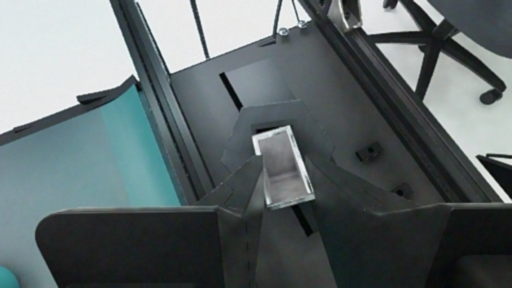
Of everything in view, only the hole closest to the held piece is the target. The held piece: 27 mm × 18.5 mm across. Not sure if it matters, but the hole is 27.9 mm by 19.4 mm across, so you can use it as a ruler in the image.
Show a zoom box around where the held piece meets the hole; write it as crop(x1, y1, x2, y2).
crop(210, 100, 330, 220)
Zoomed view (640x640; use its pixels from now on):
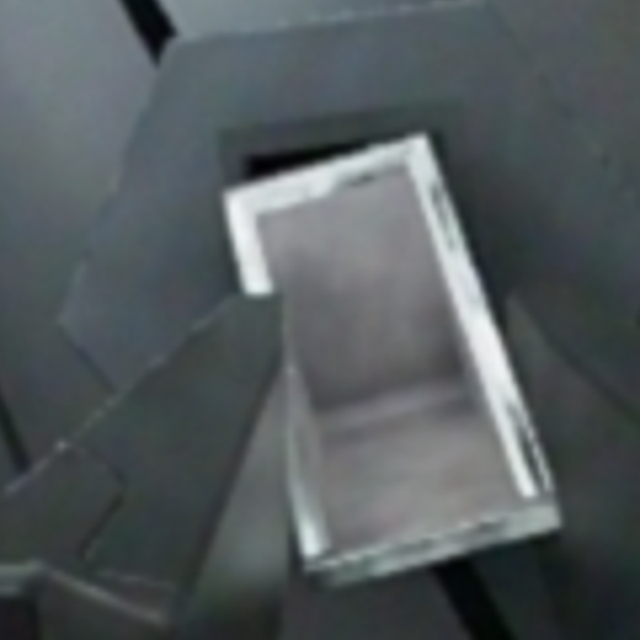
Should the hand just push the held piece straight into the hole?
No. Turn the held piece 8.7° clockwise, as seen from its tail end. Then guide it straight in.
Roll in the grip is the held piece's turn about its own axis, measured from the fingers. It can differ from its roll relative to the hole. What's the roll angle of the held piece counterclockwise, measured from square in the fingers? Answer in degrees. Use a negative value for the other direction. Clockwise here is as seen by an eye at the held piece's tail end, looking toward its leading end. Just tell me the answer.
15.3
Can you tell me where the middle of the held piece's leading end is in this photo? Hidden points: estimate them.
[362, 300]
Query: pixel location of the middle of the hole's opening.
[359, 287]
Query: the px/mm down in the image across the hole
10.2
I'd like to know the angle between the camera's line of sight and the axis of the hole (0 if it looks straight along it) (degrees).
11.8°
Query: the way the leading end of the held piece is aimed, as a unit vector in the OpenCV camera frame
[0.03, -0.15, 0.99]
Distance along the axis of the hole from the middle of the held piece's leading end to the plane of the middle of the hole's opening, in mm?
Hard to tell from nearly end-on: about 0 to 8 mm. A side view would help.
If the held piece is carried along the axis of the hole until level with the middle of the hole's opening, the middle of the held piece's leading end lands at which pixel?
[359, 289]
